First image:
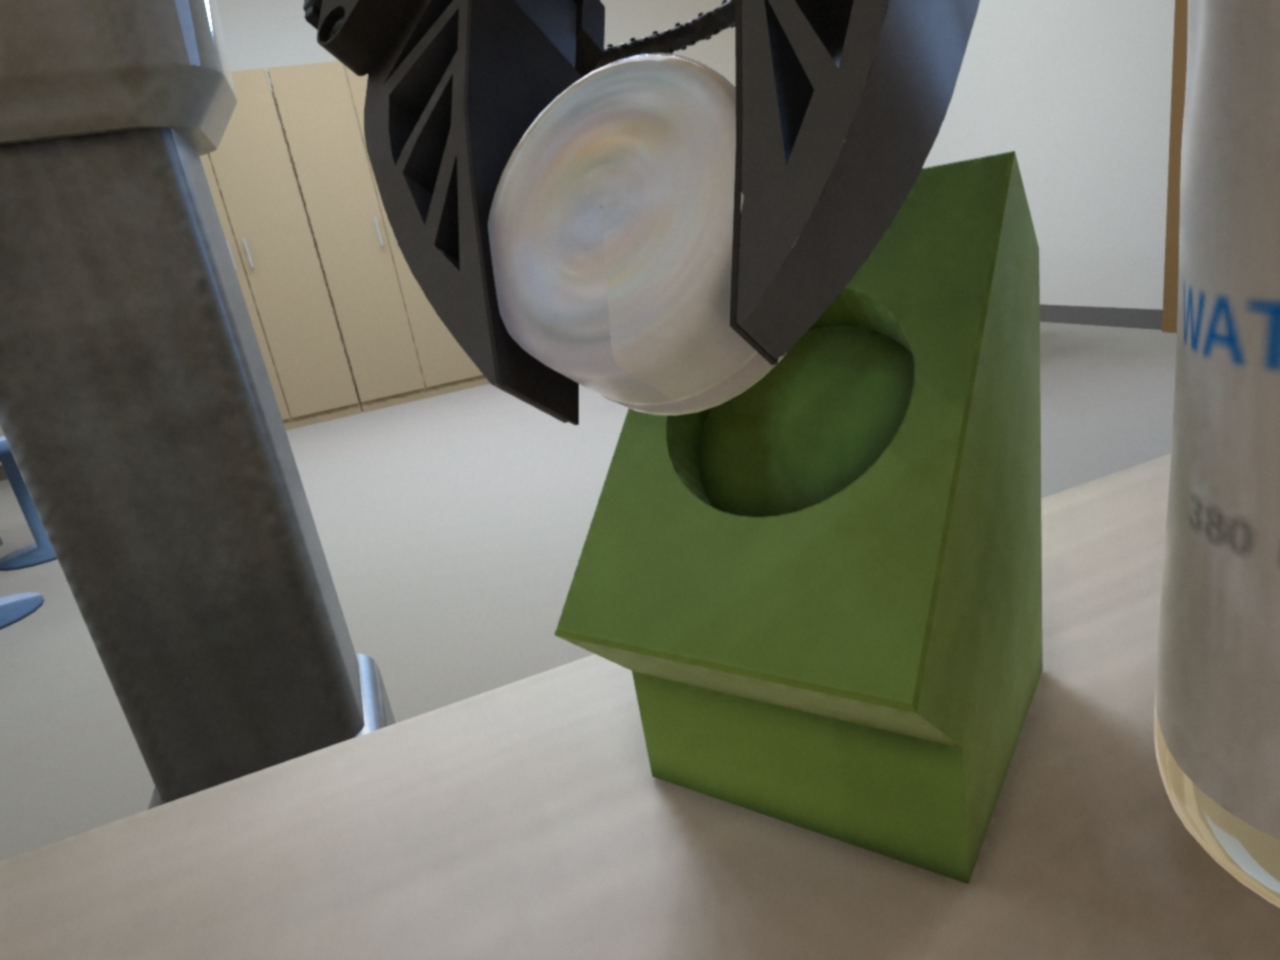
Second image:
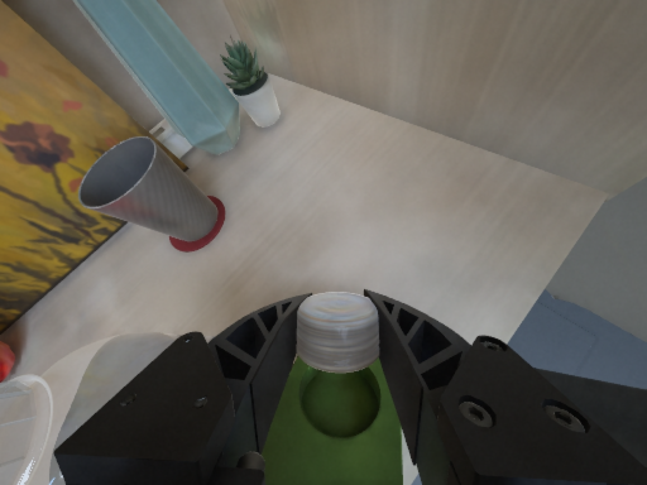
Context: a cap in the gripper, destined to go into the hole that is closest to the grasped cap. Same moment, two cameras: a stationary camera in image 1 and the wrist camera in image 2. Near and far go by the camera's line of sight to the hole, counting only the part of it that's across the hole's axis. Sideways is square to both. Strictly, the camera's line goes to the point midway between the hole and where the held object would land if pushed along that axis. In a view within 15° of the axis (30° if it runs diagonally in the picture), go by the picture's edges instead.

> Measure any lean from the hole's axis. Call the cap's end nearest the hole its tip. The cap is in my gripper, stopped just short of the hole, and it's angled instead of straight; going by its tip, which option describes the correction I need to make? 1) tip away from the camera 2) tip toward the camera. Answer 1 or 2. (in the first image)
2
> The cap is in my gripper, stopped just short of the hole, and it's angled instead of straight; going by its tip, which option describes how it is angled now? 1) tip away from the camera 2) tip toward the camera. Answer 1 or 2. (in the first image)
1
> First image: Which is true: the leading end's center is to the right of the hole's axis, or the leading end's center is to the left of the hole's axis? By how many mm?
0.7 mm right
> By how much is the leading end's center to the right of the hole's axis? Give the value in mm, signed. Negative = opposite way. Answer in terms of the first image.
0.7
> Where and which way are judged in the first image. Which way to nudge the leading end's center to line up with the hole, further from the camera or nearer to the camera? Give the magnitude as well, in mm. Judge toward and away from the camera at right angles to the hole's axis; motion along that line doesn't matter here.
0.3 mm nearer
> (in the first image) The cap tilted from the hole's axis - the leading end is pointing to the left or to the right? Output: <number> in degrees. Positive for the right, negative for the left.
9
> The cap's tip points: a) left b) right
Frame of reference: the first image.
b
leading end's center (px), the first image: (687, 270)
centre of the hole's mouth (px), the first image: (779, 395)
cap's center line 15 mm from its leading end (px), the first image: (628, 226)
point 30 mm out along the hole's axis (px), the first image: (695, 289)
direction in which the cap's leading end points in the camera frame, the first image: [0.53, 0.14, 0.84]
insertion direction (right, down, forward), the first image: [0.53, 0.42, 0.74]
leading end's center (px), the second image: (337, 344)
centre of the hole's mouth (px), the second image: (339, 388)
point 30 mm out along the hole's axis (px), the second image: (338, 348)
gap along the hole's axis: 33.3 mm
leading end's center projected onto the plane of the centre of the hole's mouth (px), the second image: (338, 389)
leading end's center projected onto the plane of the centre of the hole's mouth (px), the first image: (782, 392)
